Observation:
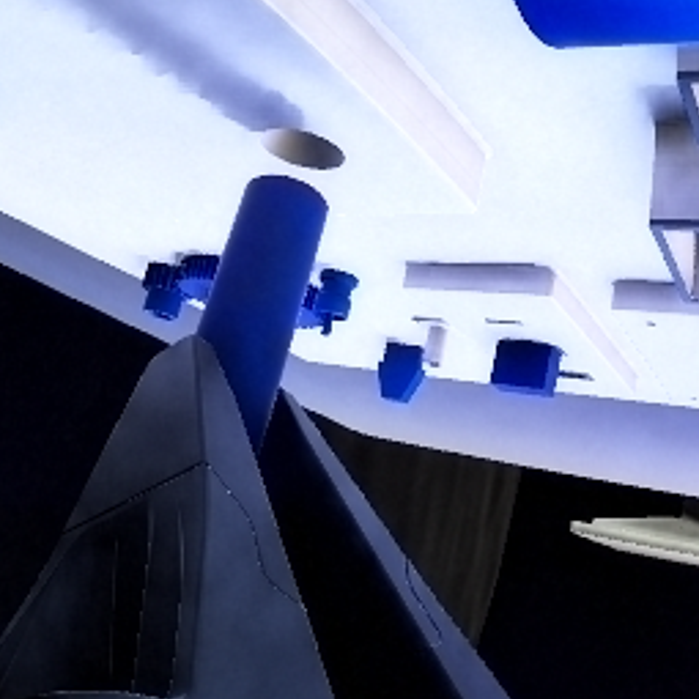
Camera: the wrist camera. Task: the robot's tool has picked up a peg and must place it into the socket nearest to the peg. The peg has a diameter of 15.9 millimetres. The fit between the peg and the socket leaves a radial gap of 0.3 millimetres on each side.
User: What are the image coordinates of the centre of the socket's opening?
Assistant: (302, 150)
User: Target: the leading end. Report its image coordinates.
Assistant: (287, 198)
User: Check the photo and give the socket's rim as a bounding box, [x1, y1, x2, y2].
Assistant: [260, 129, 344, 169]
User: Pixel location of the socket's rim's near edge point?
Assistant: (307, 132)
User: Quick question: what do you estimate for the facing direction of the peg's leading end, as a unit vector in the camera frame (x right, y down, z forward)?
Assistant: [0.29, -0.89, 0.36]
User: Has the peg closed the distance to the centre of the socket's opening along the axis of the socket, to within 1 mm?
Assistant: No
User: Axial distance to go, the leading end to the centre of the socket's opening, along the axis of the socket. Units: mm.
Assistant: 13 mm
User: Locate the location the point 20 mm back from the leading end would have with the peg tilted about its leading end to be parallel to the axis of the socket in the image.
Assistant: (259, 301)
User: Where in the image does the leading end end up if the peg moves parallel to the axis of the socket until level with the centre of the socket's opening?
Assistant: (303, 138)
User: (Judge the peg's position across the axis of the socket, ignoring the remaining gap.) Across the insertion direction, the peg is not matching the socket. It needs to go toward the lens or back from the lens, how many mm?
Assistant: Back from the lens, 6 mm.
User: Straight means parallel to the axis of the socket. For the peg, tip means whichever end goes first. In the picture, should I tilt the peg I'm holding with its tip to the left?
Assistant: Yes
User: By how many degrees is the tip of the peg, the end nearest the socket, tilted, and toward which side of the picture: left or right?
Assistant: 2° to the right
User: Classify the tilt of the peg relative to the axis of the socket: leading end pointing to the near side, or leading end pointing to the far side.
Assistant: Far side
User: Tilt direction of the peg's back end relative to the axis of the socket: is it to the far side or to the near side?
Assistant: Near side
